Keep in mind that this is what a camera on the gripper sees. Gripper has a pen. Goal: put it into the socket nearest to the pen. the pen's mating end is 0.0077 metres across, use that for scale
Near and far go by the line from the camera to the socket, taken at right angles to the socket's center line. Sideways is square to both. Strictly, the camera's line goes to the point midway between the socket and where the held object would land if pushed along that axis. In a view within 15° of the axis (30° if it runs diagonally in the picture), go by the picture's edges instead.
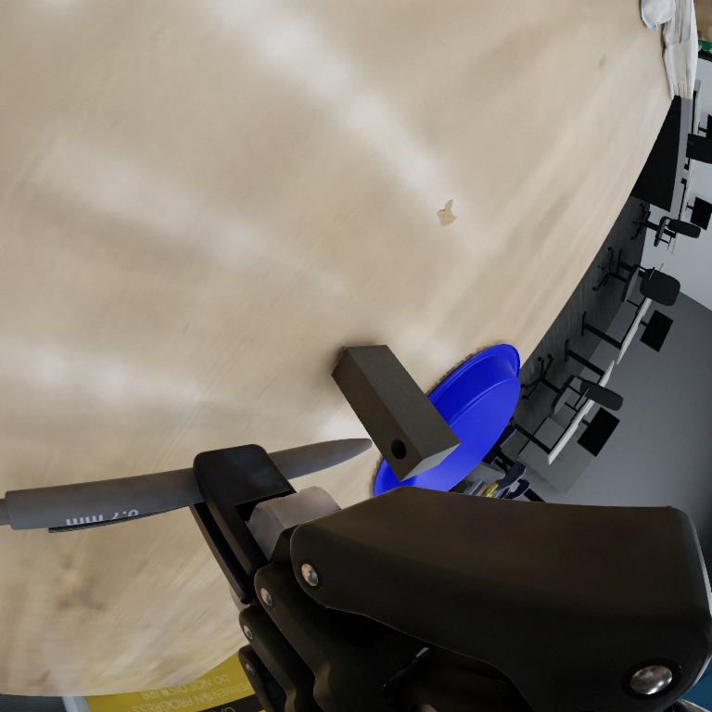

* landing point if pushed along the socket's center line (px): (405, 432)
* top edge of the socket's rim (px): (395, 439)
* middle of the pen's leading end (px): (369, 442)
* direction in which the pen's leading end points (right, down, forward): [0.66, 0.00, 0.76]
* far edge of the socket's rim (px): (391, 451)
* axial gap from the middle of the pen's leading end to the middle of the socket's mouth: 22.3 mm
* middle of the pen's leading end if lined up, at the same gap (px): (363, 461)
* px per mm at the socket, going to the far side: 1.5
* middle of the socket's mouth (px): (398, 449)
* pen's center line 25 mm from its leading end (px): (326, 455)
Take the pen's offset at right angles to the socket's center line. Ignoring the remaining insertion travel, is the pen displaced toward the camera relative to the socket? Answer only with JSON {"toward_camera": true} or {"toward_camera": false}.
{"toward_camera": true}
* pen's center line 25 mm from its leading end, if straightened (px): (319, 456)
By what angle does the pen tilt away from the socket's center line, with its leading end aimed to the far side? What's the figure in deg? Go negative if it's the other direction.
+10
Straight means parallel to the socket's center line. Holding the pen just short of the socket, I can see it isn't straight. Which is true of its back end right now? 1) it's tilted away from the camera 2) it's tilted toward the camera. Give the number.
2
